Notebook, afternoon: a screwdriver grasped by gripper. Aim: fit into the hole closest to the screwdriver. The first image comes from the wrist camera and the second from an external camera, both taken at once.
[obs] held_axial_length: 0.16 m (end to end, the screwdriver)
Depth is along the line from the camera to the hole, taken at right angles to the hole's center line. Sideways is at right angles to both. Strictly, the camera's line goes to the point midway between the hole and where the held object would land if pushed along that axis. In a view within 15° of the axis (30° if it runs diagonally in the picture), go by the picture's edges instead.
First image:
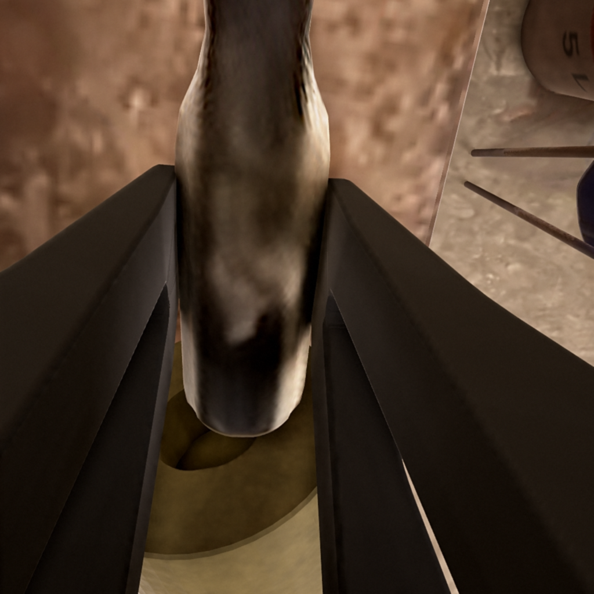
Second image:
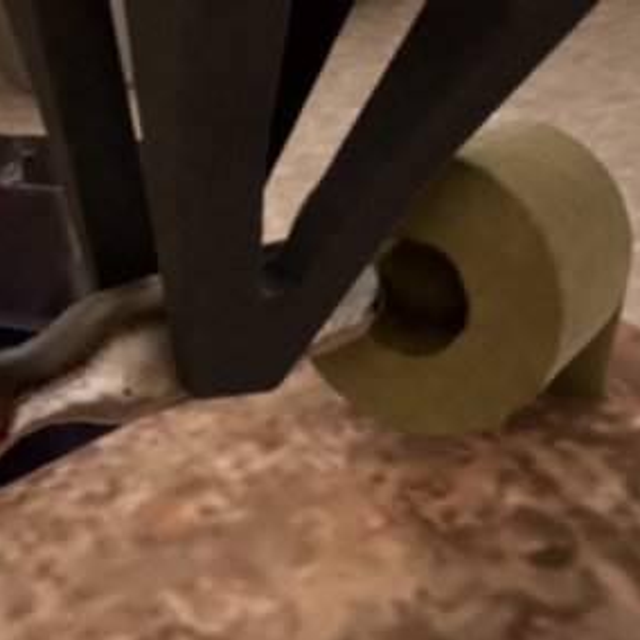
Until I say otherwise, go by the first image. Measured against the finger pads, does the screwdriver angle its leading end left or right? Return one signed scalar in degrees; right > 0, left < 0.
2

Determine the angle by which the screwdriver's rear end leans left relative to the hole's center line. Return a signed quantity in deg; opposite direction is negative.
-14

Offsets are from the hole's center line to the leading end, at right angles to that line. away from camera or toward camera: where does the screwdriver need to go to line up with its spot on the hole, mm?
away from camera, 4.7 mm

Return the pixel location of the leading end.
(243, 407)

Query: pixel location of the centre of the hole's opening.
(208, 420)

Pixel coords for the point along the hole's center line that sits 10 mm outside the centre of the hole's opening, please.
(192, 378)

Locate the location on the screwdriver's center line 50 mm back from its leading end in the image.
(251, 72)

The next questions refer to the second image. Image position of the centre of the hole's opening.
(406, 299)

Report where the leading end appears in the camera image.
(352, 279)

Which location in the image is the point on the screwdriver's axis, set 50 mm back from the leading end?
(65, 377)

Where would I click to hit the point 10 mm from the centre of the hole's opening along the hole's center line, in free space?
(373, 319)

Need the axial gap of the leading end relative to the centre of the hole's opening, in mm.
4.7 mm

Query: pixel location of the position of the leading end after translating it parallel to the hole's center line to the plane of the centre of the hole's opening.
(367, 271)

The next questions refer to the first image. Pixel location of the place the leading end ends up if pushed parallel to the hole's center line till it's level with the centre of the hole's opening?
(250, 426)
